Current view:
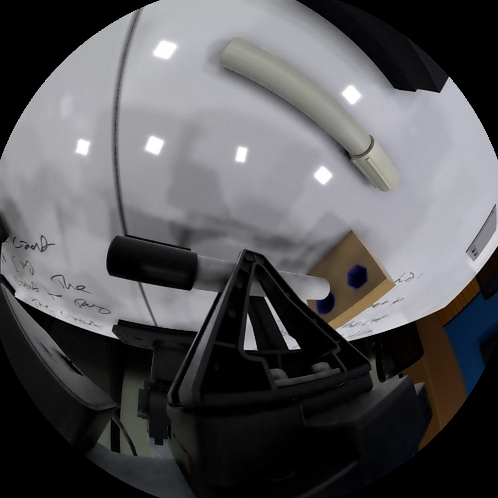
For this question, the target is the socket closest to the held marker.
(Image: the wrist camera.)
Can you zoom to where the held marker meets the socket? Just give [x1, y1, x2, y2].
[260, 240, 360, 340]
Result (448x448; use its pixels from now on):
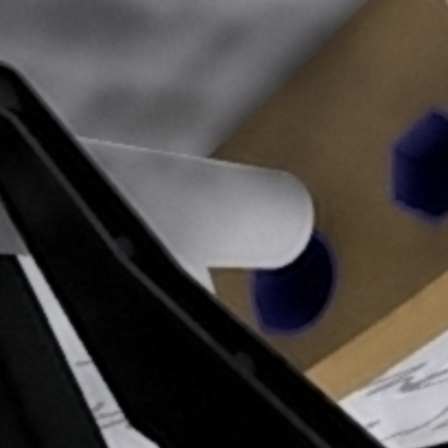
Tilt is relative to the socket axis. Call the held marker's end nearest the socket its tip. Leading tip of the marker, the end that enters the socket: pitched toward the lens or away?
Away
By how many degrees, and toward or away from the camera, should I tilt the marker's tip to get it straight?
2 degrees, toward the camera.
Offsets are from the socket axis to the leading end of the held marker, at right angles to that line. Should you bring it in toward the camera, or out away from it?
Out away from it
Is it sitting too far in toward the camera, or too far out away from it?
Too far in toward the camera
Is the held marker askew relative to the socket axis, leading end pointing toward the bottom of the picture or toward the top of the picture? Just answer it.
Up
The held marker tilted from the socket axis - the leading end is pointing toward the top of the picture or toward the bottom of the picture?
Up
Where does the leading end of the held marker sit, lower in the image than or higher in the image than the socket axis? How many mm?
10.3 mm higher
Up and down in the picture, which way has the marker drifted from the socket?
Up
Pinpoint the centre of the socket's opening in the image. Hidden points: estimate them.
[291, 282]
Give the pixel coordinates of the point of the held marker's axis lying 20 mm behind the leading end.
[201, 212]
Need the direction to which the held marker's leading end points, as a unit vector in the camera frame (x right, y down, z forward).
[0.87, 0.20, 0.45]
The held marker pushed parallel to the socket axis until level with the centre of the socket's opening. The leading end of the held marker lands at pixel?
[320, 232]
